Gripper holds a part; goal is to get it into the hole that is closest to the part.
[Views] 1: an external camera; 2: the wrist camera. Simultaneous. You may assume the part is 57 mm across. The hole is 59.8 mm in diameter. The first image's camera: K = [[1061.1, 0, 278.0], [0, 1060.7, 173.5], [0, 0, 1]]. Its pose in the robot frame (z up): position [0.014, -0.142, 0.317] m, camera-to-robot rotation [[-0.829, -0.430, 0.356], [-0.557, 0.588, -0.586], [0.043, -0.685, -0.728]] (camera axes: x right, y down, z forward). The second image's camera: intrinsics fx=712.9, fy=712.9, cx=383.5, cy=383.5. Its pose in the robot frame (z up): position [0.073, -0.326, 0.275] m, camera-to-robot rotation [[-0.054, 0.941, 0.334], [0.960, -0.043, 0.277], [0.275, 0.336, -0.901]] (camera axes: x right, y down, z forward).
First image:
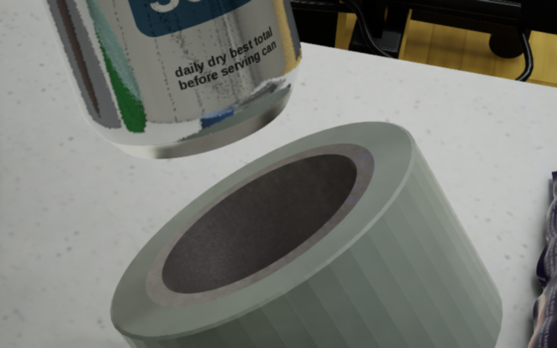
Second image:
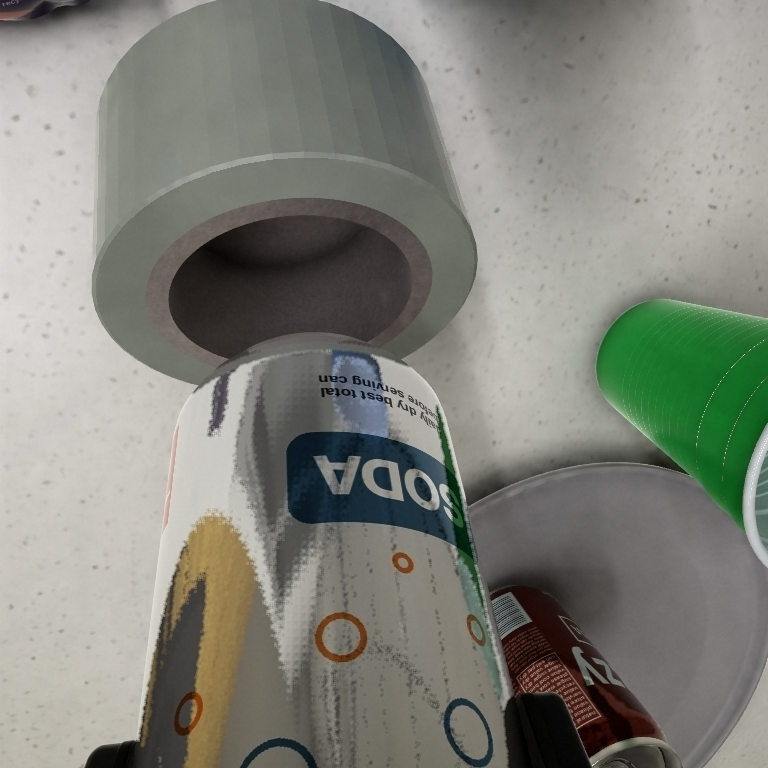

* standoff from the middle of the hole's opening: 32.9 mm
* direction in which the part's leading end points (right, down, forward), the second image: [-0.12, -0.69, 0.71]
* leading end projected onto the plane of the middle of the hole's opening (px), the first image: [267, 218]

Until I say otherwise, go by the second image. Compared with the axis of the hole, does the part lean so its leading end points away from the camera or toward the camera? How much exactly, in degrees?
away, 16.2 deg
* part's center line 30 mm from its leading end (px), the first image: [169, 5]
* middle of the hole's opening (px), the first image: [257, 220]

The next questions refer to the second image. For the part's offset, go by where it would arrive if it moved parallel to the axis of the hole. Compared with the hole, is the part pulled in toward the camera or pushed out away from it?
Pulled in
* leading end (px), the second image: [311, 409]
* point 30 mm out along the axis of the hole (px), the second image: [309, 406]
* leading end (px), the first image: [202, 115]

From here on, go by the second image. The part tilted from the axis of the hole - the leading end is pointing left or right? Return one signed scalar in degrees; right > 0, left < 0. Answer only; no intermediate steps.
3.3

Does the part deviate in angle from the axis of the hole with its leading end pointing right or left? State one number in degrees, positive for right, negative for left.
3.3
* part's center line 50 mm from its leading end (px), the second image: [324, 619]
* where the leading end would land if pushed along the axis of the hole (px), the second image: [293, 291]
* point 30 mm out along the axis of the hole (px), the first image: [199, 128]
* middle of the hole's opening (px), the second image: [294, 300]

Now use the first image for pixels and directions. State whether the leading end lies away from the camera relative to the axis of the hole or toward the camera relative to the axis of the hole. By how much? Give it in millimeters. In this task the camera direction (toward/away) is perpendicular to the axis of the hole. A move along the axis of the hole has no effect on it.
toward, 2.6 mm

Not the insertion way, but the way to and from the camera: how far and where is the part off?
2.6 mm too close to the camera
